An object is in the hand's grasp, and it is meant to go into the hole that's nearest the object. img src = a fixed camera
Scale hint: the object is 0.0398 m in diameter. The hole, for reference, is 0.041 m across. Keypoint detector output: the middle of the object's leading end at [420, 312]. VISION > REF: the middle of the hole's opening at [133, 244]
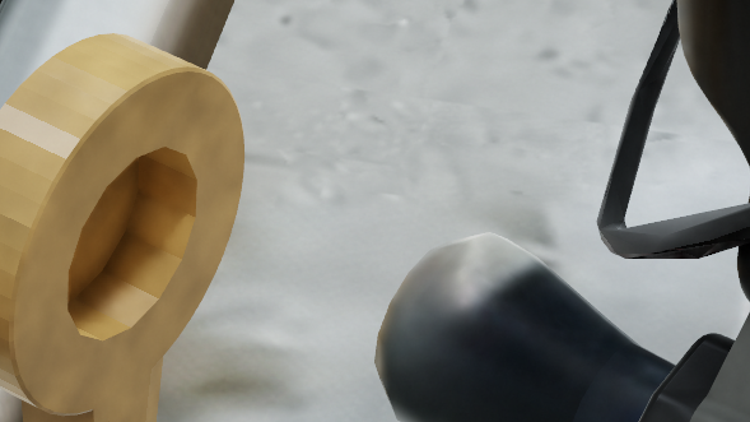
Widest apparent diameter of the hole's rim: 207 px
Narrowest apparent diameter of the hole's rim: 101 px
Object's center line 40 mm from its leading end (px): [598, 405]
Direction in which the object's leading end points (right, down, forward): [-0.82, -0.42, 0.40]
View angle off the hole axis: 61°
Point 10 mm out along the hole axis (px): [174, 263]

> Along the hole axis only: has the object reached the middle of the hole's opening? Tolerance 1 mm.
No
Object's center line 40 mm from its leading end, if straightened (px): [601, 397]
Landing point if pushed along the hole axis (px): [159, 188]

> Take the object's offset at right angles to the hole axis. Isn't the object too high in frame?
Yes

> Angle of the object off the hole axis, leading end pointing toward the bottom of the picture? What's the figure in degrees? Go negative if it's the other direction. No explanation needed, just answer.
-2

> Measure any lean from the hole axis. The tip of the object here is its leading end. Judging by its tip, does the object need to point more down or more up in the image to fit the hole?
down

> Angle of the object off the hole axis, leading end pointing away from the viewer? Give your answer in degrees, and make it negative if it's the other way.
-1
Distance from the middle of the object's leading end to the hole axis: 11.9 mm
